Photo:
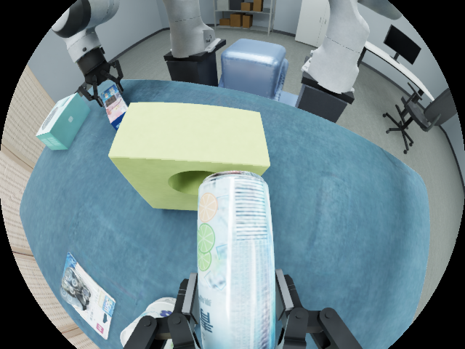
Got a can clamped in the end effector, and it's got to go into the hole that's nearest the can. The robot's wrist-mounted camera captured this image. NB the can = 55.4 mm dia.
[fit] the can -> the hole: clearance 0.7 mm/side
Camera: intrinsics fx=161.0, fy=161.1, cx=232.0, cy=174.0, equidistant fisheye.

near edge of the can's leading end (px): (236, 169)
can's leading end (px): (233, 183)
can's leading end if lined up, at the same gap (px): (200, 187)
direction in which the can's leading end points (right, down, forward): [-0.03, -0.91, 0.42]
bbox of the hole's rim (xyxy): [167, 170, 232, 195]
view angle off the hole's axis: 69°

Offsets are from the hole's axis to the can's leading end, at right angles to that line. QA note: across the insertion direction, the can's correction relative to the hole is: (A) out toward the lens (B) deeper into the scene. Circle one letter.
B

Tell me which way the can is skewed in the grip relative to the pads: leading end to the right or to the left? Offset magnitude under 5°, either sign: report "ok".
ok

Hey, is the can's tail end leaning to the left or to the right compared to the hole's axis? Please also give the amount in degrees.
1° left
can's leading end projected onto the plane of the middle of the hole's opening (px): (233, 180)
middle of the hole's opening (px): (200, 185)
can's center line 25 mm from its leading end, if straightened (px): (234, 213)
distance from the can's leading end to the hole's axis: 29 mm
